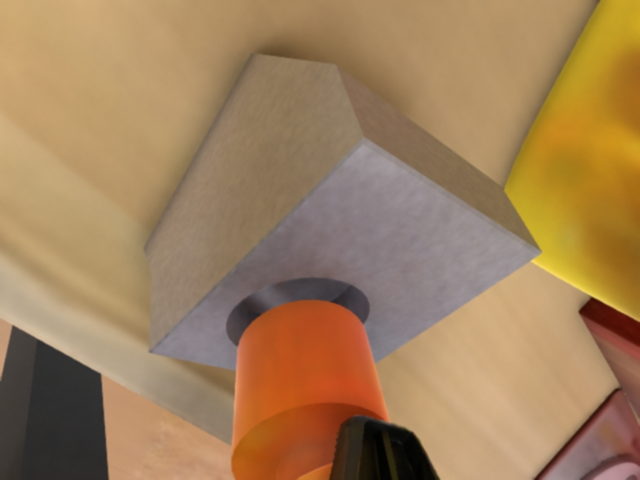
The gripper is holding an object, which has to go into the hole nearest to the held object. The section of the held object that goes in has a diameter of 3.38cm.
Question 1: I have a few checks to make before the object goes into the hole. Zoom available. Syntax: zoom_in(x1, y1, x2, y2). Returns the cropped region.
zoom_in(70, 150, 400, 480)
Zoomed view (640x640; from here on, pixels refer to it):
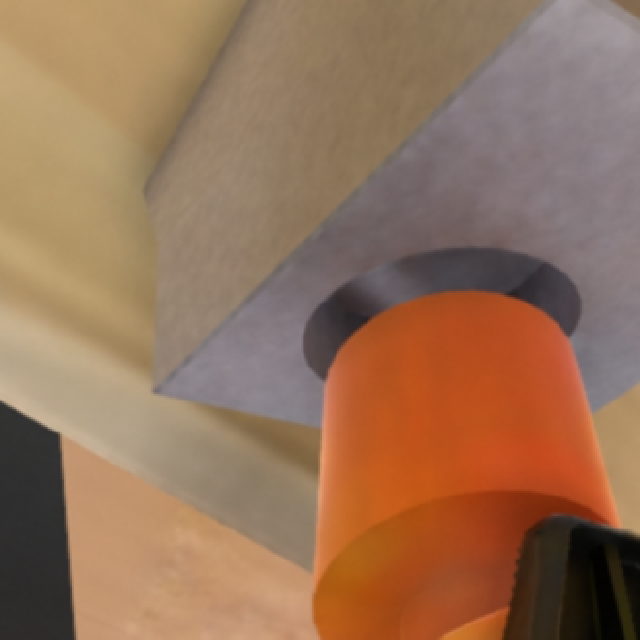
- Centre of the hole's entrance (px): (444, 332)
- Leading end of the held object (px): (452, 388)
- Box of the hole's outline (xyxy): [302, 248, 580, 402]
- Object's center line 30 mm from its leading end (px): (488, 596)
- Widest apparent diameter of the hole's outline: 282 px
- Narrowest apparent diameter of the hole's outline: 148 px
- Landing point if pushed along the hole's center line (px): (443, 341)
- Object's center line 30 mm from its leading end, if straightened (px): (496, 629)
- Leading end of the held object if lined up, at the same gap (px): (453, 380)
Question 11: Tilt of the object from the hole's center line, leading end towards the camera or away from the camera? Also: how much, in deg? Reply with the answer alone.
Away, 16 degrees
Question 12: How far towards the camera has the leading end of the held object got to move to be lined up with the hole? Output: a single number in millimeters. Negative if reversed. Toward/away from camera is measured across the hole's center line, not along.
+2
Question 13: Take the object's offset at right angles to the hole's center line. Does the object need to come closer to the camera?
Yes.
